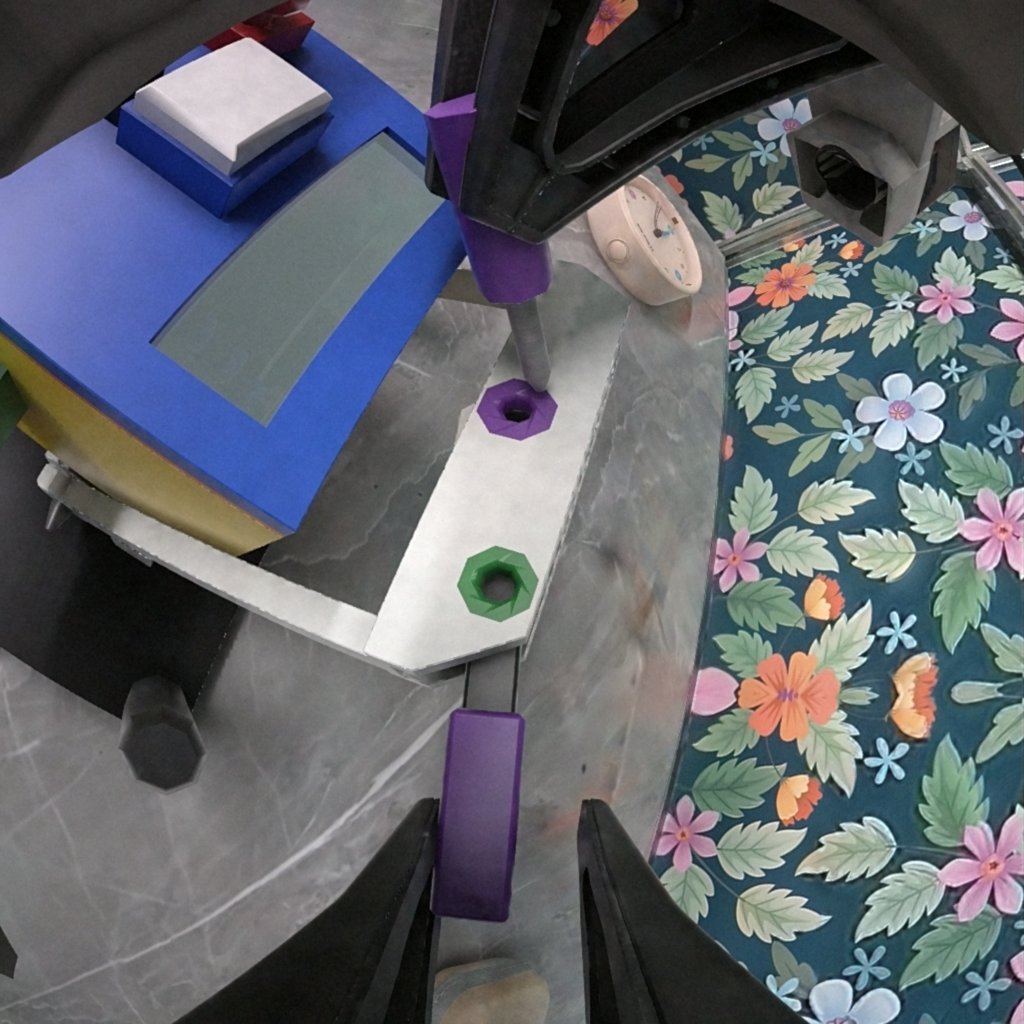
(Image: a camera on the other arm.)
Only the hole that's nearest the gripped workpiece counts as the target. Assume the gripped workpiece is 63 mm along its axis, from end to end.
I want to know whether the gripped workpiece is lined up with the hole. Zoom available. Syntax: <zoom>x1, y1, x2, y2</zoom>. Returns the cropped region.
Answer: <zoom>440, 230, 640, 430</zoom>
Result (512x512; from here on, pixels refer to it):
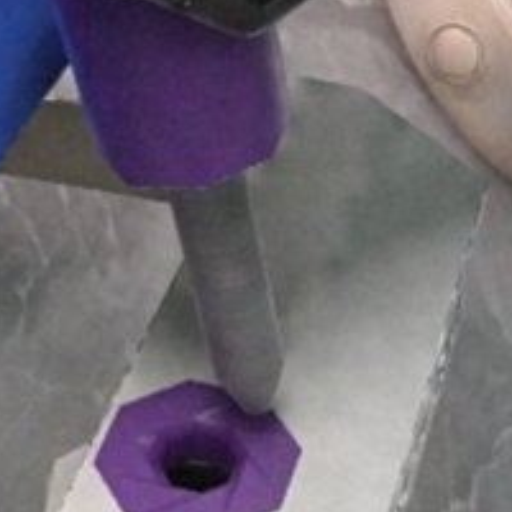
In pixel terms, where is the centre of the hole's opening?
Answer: (197, 455)
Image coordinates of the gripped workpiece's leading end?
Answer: (258, 405)
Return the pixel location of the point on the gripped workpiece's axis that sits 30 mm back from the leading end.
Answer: (190, 115)
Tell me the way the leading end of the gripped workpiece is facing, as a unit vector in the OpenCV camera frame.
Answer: [0.20, 0.50, 0.84]
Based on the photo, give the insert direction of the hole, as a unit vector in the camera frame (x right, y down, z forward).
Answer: [0.02, 0.47, 0.88]
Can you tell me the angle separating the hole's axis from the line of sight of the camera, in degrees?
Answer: 40 degrees
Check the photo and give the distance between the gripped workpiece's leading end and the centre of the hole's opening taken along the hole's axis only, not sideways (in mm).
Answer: 4.1 mm
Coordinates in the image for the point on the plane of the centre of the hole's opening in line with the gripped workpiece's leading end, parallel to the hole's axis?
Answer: (256, 436)
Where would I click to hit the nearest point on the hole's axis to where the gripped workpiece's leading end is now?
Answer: (197, 425)
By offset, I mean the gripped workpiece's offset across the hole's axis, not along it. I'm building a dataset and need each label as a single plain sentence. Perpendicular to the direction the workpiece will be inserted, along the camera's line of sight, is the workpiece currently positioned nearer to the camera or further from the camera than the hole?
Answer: It is positioned further from the camera.
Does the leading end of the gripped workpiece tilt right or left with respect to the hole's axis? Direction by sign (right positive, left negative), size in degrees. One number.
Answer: +11
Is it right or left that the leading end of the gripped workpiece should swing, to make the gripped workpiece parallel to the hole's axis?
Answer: left
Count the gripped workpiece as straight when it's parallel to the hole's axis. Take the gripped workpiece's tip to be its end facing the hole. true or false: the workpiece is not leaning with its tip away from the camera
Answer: true
